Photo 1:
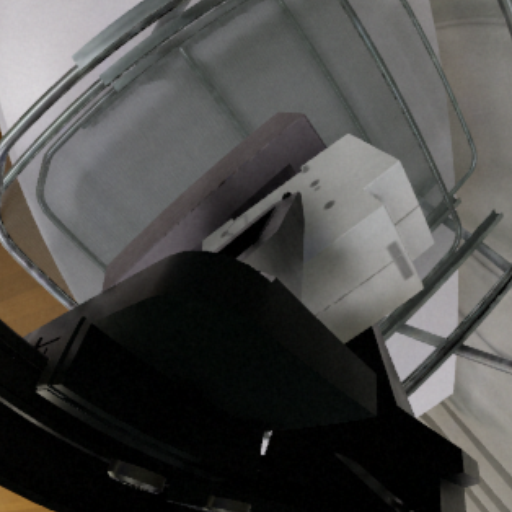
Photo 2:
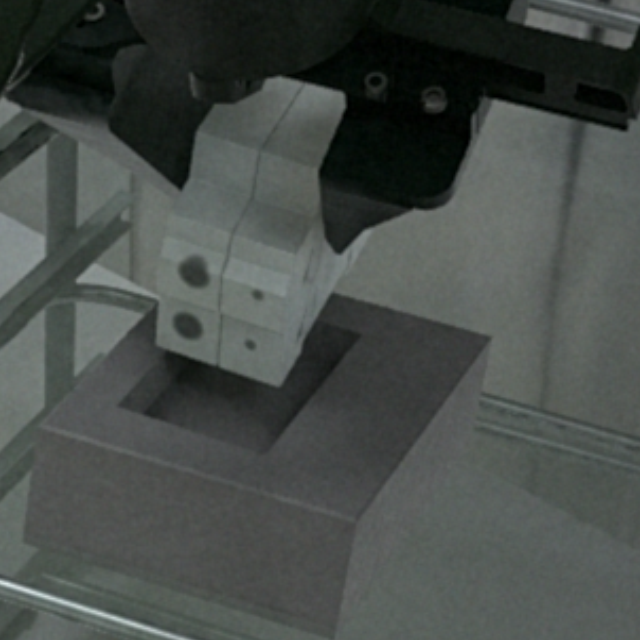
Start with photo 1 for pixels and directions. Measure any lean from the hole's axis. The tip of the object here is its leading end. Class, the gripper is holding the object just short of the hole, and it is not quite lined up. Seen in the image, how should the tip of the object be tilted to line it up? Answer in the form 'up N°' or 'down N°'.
down 8°
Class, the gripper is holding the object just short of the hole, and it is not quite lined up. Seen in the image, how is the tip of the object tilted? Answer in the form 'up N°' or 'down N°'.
up 8°
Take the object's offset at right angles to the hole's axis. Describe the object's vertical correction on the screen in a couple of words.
Move it down
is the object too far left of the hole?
no
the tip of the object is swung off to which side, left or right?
right
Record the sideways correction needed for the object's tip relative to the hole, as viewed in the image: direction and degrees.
Left, 11°
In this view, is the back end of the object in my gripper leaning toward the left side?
Yes
